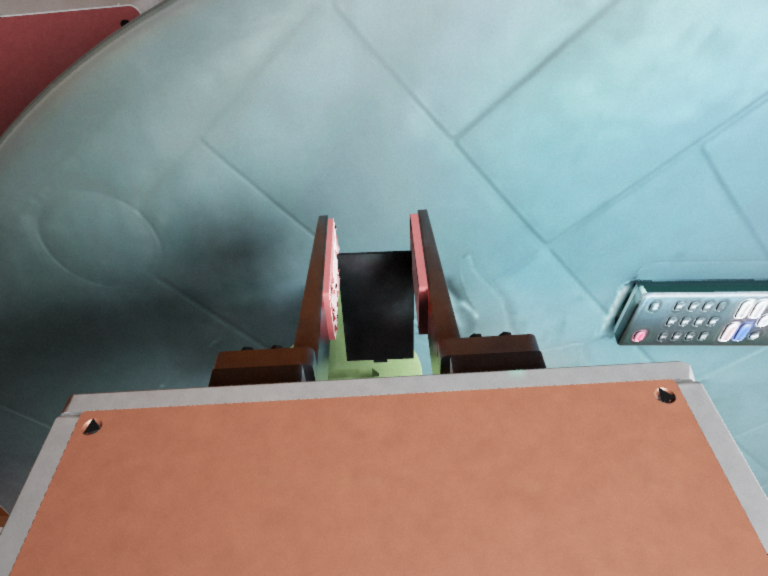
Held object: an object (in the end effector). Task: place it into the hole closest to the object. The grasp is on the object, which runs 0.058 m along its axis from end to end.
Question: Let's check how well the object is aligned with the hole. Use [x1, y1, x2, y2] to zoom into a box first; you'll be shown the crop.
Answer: [300, 170, 600, 470]
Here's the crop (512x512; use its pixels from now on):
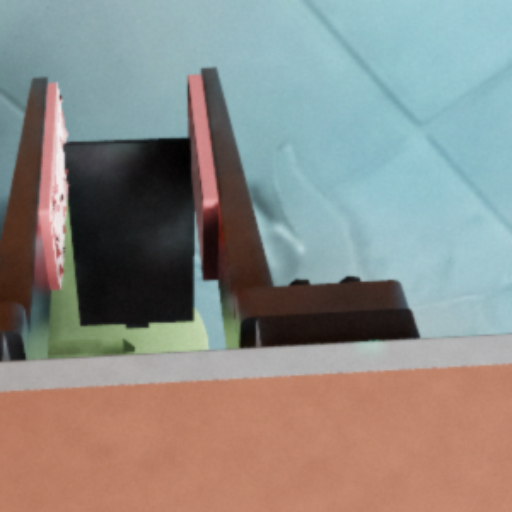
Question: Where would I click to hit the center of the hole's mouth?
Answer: (82,346)
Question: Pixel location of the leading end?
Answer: (137,326)
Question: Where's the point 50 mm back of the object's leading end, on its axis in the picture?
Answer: (129,165)
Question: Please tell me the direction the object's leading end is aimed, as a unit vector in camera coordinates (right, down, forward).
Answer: [0.03, 0.79, 0.61]
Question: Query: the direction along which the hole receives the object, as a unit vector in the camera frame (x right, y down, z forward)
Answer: [0.03, 0.76, 0.65]
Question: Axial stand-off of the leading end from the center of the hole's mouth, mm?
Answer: 29.7 mm
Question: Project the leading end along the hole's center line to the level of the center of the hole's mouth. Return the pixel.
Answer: (140,399)
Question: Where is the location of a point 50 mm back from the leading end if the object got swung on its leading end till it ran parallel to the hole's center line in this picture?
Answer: (130,172)
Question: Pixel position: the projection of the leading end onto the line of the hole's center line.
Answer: (74,273)
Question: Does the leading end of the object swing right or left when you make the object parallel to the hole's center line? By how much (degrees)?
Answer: 0 degrees
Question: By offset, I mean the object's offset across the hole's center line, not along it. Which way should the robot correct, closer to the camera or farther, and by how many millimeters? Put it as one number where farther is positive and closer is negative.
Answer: +20.9 mm
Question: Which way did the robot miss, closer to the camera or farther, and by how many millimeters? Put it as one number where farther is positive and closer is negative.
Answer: -20.9 mm
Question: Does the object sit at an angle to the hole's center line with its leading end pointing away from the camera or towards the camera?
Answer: Towards
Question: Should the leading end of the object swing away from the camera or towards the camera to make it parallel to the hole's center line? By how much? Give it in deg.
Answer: Away, 3 degrees
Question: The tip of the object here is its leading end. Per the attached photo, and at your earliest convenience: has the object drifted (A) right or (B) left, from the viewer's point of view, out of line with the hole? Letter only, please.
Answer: A
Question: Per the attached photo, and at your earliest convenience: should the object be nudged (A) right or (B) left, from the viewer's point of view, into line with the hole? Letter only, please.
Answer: B
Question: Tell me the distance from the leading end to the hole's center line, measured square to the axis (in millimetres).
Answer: 25.9 mm
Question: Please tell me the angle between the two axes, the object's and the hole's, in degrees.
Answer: 3 degrees
